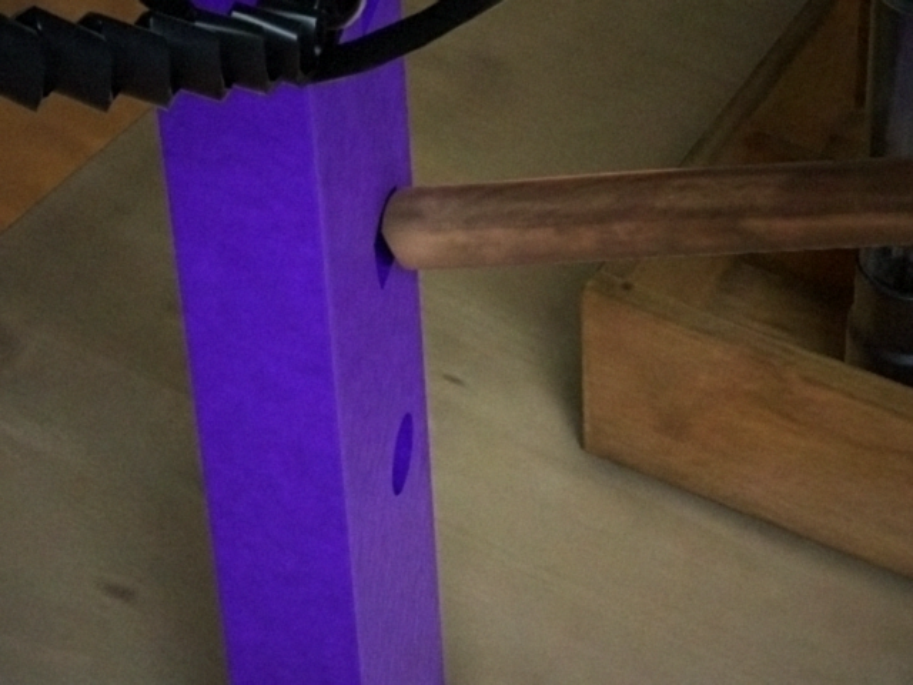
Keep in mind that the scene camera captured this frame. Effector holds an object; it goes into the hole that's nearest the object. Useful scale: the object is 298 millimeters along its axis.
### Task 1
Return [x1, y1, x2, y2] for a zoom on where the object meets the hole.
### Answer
[340, 100, 640, 400]
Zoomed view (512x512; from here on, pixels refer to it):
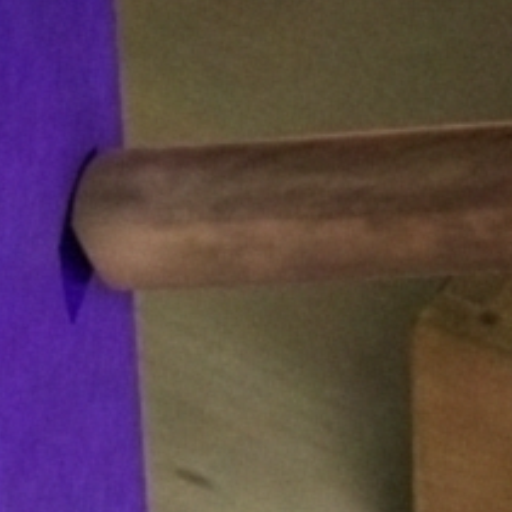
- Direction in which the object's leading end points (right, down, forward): [-0.89, 0.02, 0.45]
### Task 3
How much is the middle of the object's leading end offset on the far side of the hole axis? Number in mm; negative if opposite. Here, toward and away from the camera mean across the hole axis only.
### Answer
0
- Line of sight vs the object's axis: 62°
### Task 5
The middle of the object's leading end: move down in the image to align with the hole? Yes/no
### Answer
Yes
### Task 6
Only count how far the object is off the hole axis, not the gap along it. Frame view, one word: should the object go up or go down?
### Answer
down
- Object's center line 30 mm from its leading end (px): (347, 210)
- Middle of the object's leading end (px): (100, 220)
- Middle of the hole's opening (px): (80, 235)
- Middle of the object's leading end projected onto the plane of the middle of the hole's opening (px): (82, 218)
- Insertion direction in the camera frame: [-0.97, -0.14, 0.19]
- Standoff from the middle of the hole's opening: 2 mm
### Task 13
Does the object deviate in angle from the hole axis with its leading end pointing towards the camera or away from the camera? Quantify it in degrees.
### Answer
Away, 16°
